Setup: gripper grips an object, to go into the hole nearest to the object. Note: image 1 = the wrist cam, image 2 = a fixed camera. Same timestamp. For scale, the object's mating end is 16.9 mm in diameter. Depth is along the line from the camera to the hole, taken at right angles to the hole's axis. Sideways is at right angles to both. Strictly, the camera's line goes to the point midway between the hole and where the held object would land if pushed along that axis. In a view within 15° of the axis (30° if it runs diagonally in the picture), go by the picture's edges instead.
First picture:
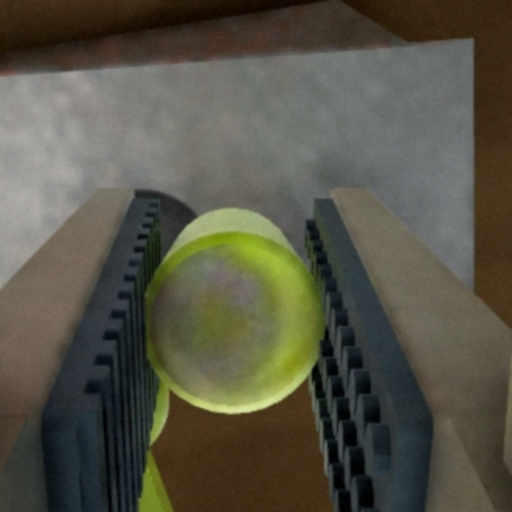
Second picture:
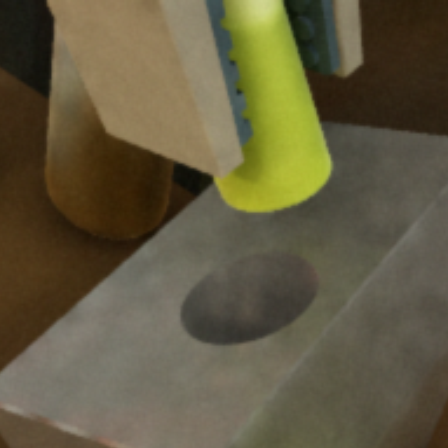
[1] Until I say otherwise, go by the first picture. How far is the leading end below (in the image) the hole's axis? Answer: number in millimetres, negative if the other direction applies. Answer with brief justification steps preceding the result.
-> Leading end at (231, 271), hole at (142, 263)
Gap along the axis ≈ 12.0 mm
Pushed straight in, it lands at (230, 261)
Its miss has a component of 2.2 px up in the image
Scale that way ≈ 6.91 px/mm
Offset = 2.2 / 6.91 = 0.3 mm
Answer: -0.3
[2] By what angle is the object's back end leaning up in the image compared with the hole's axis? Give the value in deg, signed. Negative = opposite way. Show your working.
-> Leading end at (231, 271)
30 mm back along its center line: (232, 313)
If it were straight, that would be at (234, 310)
The difference has a component of 2.9 px down in the image
At about 9.96 px/mm, that's 2.9 / 9.96 = 0.3 mm
Its back end leans asin(0.3 / 30) = 1° that way, so its leading end points up in the image
Answer: -1
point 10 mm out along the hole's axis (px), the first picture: (135, 272)
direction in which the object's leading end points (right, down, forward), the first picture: [0.01, -0.25, 0.97]
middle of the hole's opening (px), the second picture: (249, 296)
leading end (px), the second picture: (277, 181)
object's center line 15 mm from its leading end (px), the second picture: (244, 90)
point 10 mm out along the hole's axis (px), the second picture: (226, 242)
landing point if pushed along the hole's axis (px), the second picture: (301, 245)
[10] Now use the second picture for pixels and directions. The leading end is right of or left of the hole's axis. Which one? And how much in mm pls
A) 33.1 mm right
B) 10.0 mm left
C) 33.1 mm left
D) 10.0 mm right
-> D
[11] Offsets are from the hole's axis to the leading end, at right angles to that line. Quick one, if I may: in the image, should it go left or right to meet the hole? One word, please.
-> left
